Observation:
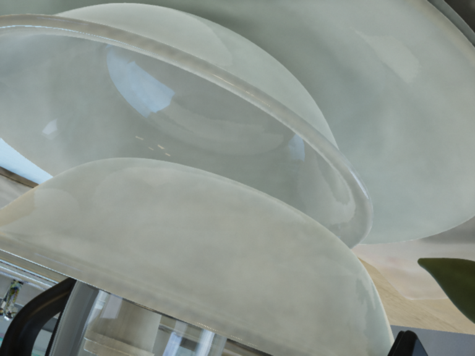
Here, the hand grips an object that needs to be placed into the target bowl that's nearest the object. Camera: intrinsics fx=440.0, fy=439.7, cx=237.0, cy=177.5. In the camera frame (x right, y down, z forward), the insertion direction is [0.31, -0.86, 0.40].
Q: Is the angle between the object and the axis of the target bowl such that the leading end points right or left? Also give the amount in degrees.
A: Right, 1 deg
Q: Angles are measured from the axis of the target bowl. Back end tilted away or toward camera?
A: away
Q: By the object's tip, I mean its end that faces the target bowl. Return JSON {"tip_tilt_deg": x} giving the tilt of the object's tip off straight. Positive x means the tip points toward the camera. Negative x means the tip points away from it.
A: {"tip_tilt_deg": 5}
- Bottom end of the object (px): [226, 213]
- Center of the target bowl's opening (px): [162, 179]
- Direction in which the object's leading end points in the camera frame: [0.34, -0.88, 0.32]
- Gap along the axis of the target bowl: 3.9 mm
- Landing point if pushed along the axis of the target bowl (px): [230, 203]
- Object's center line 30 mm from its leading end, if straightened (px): [194, 302]
